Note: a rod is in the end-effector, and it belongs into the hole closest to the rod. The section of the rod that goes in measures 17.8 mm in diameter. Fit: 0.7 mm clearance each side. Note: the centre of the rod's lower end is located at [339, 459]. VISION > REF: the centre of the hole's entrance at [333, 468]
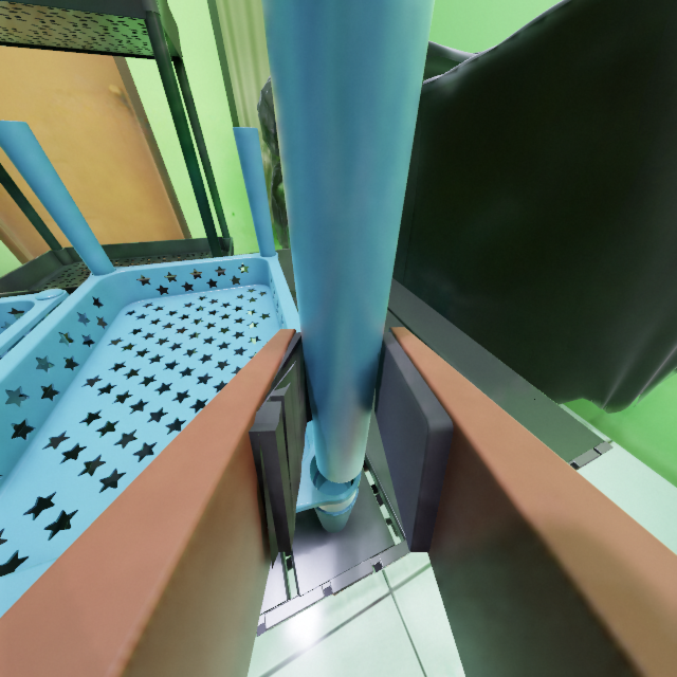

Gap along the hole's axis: 12.8 mm
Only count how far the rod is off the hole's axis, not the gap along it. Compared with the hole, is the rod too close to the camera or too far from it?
Too close
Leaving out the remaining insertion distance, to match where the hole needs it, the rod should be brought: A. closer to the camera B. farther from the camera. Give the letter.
B
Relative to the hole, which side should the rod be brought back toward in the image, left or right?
Left
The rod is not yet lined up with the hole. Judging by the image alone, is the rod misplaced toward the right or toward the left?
Toward the right
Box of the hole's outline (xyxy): [309, 445, 356, 495]
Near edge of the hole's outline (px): [332, 495]
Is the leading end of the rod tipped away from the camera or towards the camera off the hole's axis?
Towards
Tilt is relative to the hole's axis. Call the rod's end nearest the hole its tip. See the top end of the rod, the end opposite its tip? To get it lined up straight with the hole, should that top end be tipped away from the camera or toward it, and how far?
Toward the camera, 5.8 degrees.
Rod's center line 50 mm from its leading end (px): [341, 353]
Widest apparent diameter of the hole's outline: 50 px
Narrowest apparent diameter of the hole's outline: 47 px
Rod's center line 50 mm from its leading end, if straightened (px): [342, 367]
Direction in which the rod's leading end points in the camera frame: [-0.01, 0.83, 0.56]
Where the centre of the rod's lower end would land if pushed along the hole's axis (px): [339, 473]
